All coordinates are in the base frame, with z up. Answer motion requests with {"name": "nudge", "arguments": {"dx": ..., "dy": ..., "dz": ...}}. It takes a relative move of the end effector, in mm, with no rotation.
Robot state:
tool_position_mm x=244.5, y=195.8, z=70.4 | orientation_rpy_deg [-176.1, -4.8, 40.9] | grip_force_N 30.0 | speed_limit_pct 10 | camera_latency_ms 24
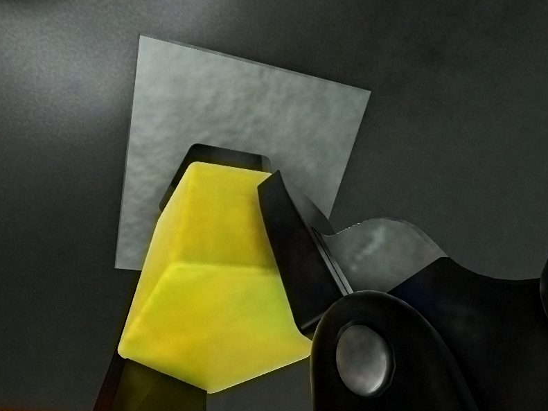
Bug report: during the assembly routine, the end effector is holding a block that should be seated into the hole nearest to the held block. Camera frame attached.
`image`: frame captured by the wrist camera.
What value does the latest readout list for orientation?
[-176.1, -4.8, 40.9]
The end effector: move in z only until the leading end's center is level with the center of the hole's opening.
{"name": "nudge", "arguments": {"dx": 0.0, "dy": 0.0, "dz": -12.2}}
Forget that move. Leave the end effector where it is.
{"name": "nudge", "arguments": {"dx": 0.0, "dy": 0.0, "dz": 0.0}}
